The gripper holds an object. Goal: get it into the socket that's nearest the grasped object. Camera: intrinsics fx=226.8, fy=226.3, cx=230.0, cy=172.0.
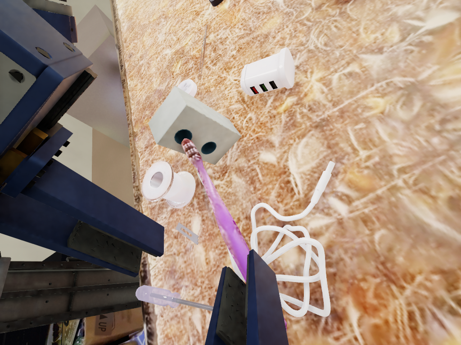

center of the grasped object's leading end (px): x=185, y=140
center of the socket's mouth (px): x=183, y=137
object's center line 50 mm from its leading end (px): x=204, y=177
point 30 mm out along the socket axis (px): x=193, y=156
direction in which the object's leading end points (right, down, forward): [-0.44, -0.77, 0.47]
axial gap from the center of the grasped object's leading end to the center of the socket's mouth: 3.1 mm
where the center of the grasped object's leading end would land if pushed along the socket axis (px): x=184, y=138
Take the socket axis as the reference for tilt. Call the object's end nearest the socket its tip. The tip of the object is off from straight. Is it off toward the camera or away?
toward
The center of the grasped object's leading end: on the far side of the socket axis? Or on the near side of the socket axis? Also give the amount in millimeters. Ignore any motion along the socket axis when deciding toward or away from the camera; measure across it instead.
far side, 2.7 mm
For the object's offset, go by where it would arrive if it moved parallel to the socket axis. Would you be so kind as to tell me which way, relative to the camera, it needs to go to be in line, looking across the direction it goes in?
Toward the camera
